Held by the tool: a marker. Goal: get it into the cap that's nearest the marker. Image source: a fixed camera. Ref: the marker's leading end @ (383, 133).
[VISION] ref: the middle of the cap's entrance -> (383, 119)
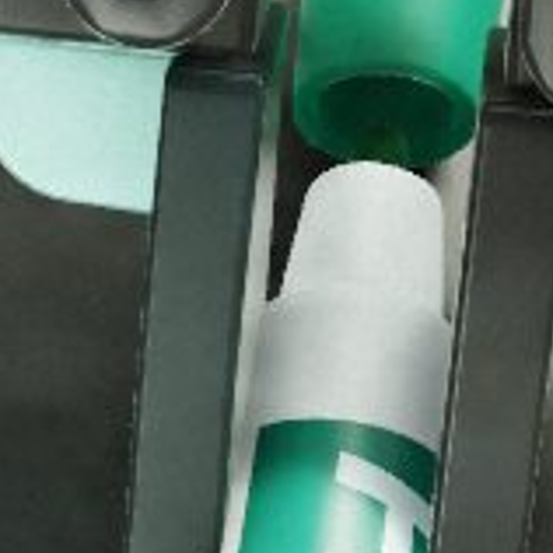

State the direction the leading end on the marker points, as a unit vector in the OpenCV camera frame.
[0.08, -0.75, 0.66]

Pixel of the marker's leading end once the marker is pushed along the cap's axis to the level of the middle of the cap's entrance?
(386, 109)

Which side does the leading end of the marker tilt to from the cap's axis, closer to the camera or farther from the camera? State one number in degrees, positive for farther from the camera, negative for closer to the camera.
+5

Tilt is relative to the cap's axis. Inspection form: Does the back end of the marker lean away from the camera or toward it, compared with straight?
The back end leans 5° toward the camera.

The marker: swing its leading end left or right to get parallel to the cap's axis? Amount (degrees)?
0°

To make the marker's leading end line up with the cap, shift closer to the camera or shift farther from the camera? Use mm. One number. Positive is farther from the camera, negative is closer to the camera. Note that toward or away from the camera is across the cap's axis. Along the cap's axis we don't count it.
+1.5
